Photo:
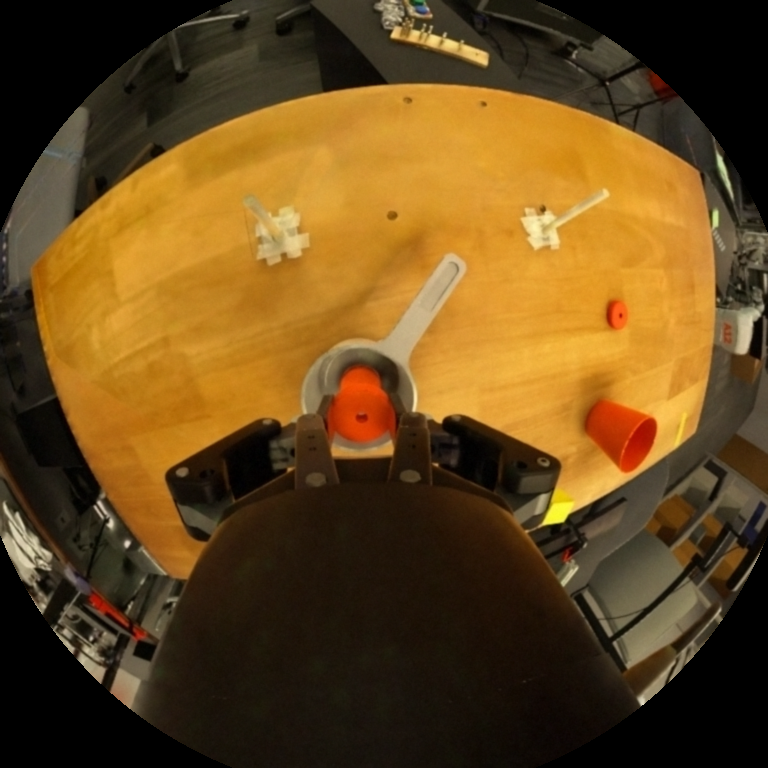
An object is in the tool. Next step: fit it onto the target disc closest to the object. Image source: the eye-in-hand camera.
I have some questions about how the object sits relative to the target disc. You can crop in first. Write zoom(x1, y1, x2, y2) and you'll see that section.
zoom(290, 280, 470, 460)
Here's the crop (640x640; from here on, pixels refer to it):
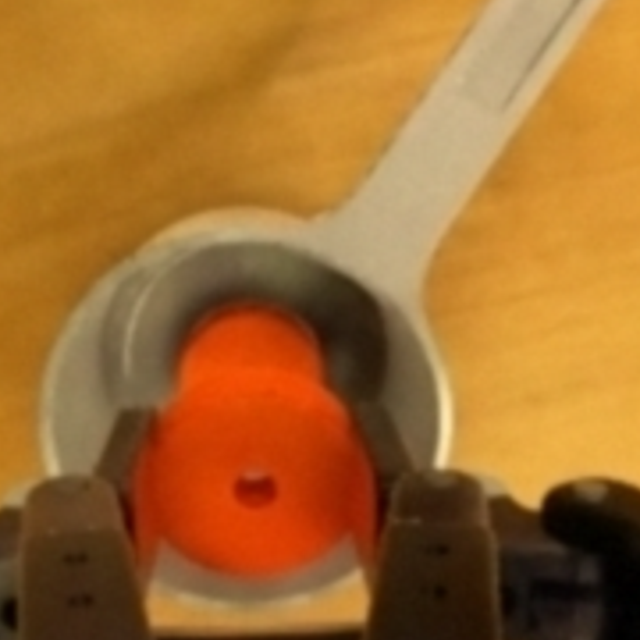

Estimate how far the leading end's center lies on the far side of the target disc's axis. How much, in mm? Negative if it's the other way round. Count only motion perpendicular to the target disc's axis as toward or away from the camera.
-12.2

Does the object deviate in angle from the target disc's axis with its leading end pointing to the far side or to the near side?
Near side

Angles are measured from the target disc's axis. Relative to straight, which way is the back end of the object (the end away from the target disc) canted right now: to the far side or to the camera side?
Far side
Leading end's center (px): [253, 460]
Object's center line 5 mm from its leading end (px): [254, 475]
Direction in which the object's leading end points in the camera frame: [-0.09, -0.43, 0.90]
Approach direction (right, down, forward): [-0.09, -0.32, 0.94]
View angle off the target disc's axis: 19.3 degrees
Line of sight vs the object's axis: 30.5 degrees

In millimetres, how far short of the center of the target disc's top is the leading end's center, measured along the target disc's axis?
Unclear from this far: roughly 57 to 83 mm. A closer look would help.
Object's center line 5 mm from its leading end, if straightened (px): [253, 472]
